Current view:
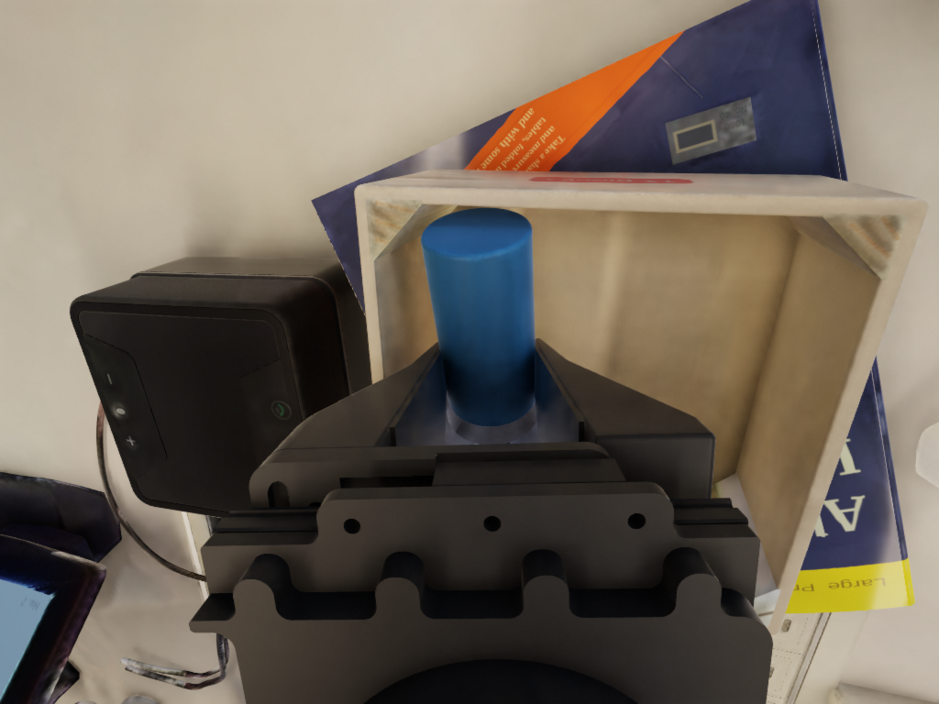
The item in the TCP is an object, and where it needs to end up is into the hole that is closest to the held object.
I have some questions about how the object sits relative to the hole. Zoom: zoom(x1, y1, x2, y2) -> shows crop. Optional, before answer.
zoom(320, 140, 660, 480)
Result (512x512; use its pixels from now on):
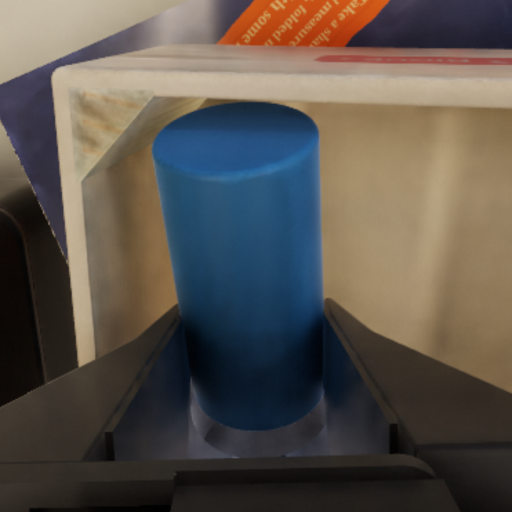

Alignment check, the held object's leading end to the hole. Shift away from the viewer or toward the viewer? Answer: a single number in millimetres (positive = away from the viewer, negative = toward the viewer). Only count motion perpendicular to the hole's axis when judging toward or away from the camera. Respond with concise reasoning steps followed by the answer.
Leading end at (259, 385), hole at (260, 402)
Gap along the axis ≈ 2.4 mm
Pushed straight in, it lands at (260, 392)
Its miss has a component of 10.3 px away from the viewer
Scale that way ≈ 3.34 px/mm
Offset = 10.3 / 3.34 = 3.1 mm
Answer: -3.1

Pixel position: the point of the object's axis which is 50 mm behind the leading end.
(238, 186)

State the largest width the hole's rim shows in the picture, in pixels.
140 px

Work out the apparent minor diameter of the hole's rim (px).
105 px

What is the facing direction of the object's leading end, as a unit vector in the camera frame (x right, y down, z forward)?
[0.10, 0.78, 0.62]
